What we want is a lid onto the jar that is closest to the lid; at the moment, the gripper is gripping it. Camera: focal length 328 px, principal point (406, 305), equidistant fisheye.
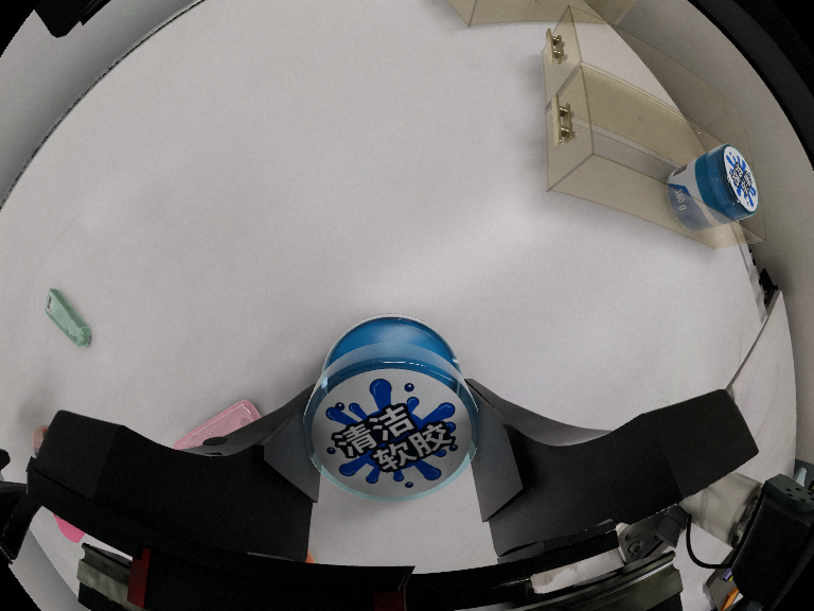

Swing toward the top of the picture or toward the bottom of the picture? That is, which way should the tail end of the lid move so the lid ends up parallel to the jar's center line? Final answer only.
Up
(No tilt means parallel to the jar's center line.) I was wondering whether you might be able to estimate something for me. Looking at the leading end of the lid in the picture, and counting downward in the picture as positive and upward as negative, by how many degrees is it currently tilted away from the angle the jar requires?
-14°
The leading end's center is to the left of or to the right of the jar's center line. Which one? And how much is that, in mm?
0 mm
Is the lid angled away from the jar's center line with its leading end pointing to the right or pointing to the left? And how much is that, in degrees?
0°
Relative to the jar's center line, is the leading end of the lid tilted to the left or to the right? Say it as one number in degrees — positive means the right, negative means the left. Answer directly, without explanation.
0
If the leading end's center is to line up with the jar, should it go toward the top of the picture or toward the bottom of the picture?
Up
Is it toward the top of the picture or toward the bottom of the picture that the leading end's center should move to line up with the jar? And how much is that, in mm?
Up, 10 mm
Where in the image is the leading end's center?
(391, 419)
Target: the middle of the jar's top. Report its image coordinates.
(392, 388)
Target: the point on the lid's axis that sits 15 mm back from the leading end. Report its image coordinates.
(391, 440)
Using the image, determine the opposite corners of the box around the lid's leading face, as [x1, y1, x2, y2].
[310, 341, 471, 479]
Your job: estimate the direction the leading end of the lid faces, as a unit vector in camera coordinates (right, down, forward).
[-0.05, -0.21, 0.98]
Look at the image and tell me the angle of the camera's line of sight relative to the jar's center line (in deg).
12°
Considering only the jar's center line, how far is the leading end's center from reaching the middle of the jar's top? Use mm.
Can't tell exactly from nearly end-on: probably 0 to 16 mm. A side view would settle it.
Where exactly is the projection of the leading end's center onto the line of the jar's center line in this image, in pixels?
(392, 395)
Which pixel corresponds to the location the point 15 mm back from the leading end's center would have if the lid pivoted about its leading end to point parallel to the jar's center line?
(391, 431)
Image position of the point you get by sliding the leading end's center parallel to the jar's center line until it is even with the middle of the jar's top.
(391, 409)
